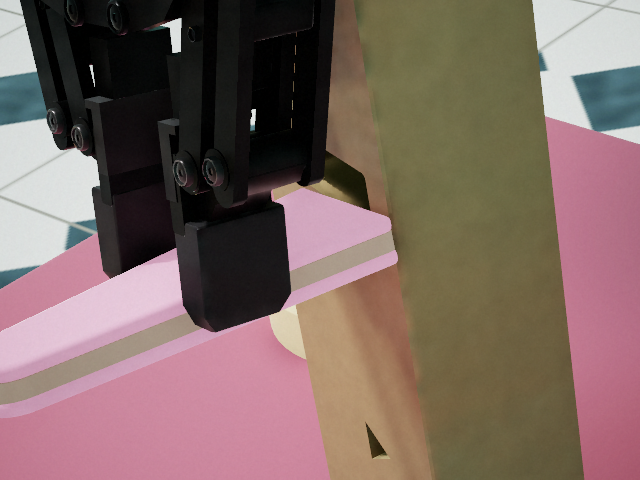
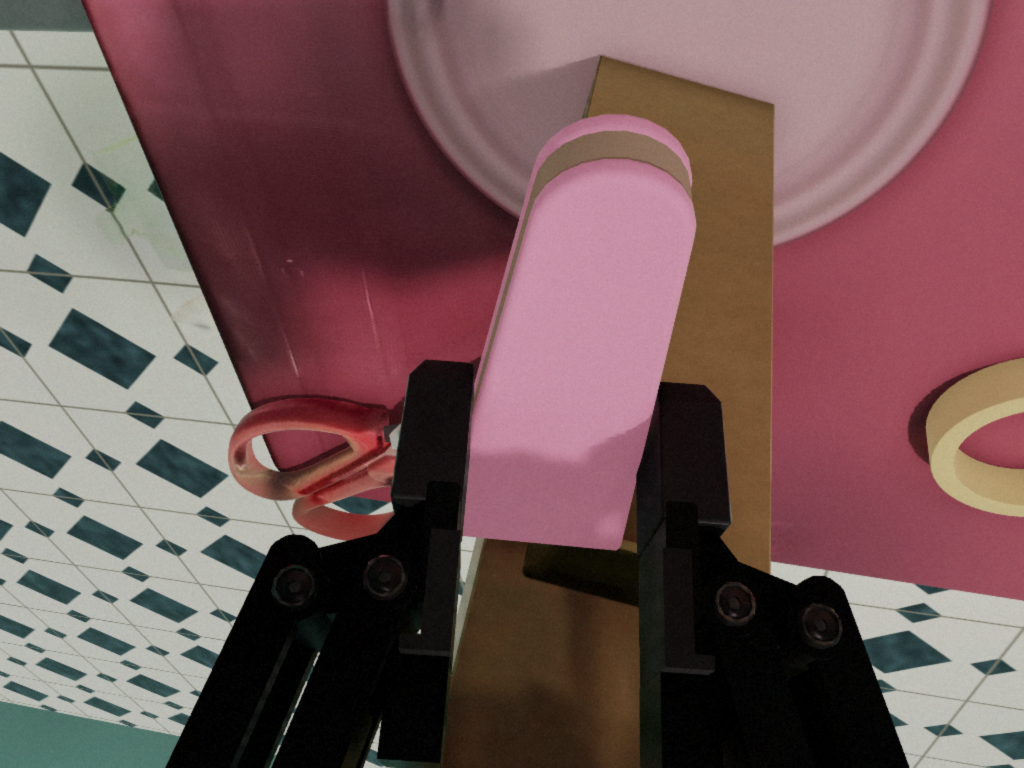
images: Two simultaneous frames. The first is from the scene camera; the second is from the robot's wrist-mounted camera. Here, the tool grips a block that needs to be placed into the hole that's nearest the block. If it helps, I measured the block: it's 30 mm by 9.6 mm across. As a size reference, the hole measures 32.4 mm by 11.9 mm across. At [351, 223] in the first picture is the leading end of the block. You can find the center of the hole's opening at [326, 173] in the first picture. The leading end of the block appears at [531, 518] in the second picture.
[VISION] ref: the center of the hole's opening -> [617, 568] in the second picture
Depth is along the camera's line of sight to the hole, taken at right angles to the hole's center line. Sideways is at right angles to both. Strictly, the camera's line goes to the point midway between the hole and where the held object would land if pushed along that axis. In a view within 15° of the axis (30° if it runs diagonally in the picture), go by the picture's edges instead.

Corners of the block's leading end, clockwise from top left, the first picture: [304, 185], [391, 215], [401, 263], [314, 229]
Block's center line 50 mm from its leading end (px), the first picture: [124, 322]
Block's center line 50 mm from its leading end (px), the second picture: [581, 339]
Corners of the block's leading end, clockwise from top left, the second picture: [446, 485], [618, 502], [619, 553], [440, 536]
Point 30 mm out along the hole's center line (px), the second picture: [674, 481]
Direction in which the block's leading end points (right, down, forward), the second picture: [-0.11, 0.57, 0.81]
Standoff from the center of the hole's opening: 4.9 mm
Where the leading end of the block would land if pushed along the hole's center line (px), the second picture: [526, 532]
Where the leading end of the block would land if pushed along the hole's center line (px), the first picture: [372, 213]

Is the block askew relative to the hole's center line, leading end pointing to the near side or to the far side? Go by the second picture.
Far side

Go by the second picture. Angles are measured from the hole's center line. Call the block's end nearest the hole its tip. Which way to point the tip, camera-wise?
Toward the camera.

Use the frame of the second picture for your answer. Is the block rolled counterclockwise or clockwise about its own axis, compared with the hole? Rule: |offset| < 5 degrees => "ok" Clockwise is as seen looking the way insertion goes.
Counterclockwise
